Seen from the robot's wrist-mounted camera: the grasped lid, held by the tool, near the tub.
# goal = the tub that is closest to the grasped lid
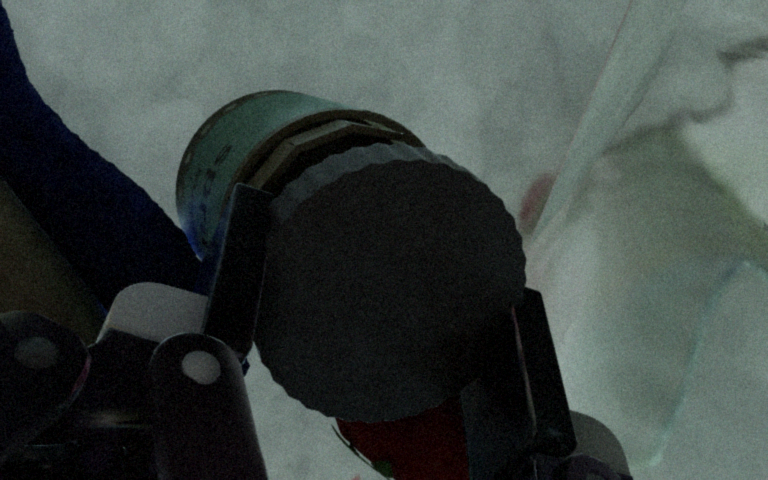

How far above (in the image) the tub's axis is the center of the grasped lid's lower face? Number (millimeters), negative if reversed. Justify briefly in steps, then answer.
Leading end at [377, 275], tub at [357, 240]
Gap along the axis ≈ 6.8 mm
Pushed straight on, it lands at [362, 265]
Its miss has a component of 25.3 px toward the bottom of the picture
Scale that way ≈ 5.26 px/mm
Offset = 25.3 / 5.26 = 4.8 mm
Answer: -4.8

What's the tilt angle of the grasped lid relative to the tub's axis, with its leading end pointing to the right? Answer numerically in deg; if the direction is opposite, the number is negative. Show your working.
Leading end at [377, 275]
10 mm back along its center line: [395, 299]
If it were straight, that would be at [402, 291]
The difference has a component of 6.3 px to the left
At about 5.47 px/mm, that's 6.3 / 5.47 = 1.2 mm
Its rear end leans asin(1.2 / 10) = 7° that way, so its leading end points to the right
Answer: 7

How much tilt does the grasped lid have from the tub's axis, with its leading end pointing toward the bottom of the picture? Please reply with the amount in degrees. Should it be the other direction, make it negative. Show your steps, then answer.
Leading end at [377, 275]
10 mm back along its center line: [395, 299]
If it were straight, that would be at [402, 291]
The difference has a component of 7.7 px toward the bottom of the picture
At about 5.69 px/mm, that's 7.7 / 5.69 = 1.4 mm
Its rear end leans asin(1.4 / 10) = 8° that way, so its leading end points toward the top of the picture
Answer: -8

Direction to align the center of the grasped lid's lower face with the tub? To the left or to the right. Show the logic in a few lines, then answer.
Leading end at [377, 275], tub at [357, 240]
Gap along the axis ≈ 6.8 mm
Pushed straight on, it lands at [362, 265]
Its miss has a component of 5.3 px to the right
Scale that way ≈ 5.07 px/mm
Offset = 5.3 / 5.07 = 1.0 mm
Answer: left

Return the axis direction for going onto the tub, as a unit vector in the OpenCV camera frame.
[-0.41, -0.23, 0.88]

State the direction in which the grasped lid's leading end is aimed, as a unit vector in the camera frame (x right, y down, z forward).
[-0.30, -0.37, 0.88]
